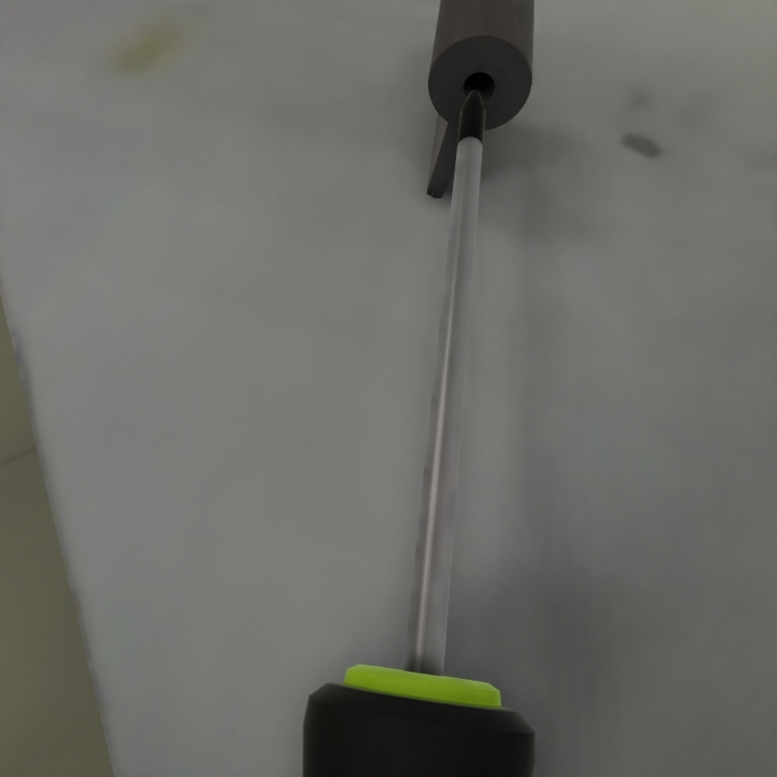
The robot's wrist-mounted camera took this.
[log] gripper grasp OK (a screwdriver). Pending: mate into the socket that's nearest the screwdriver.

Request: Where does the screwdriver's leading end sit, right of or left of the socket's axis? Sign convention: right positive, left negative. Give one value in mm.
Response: -0.7
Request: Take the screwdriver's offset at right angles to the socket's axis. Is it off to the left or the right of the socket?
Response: left
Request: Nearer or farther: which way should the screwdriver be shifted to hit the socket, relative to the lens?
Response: Farther
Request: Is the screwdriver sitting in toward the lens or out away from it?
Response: in
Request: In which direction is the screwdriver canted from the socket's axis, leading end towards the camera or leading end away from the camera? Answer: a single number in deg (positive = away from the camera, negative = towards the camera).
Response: +1
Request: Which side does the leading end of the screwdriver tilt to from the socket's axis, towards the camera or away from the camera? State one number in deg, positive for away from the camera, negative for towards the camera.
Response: +1
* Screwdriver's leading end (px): (474, 92)
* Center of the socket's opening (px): (478, 87)
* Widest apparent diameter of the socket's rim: 32 px
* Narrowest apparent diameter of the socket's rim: 29 px
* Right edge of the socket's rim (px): (494, 87)
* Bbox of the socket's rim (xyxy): [463, 72, 494, 101]
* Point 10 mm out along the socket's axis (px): (475, 119)
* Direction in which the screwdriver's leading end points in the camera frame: [0.13, -0.89, 0.44]
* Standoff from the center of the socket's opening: 11.9 mm
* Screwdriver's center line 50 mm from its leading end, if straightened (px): (453, 312)
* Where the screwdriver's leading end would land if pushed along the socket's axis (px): (478, 53)
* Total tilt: 1°
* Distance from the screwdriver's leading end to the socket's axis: 7.2 mm
